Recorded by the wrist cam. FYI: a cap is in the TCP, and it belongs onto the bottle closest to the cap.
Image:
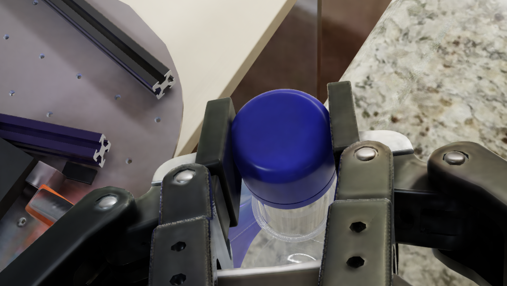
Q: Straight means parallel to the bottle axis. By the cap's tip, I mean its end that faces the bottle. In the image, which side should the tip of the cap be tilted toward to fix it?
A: Left
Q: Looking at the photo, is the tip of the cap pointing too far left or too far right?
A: It's pointing too far right.
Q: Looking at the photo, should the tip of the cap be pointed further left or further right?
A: It should be pointed further left.
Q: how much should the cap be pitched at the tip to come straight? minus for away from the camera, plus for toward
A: -6.0°
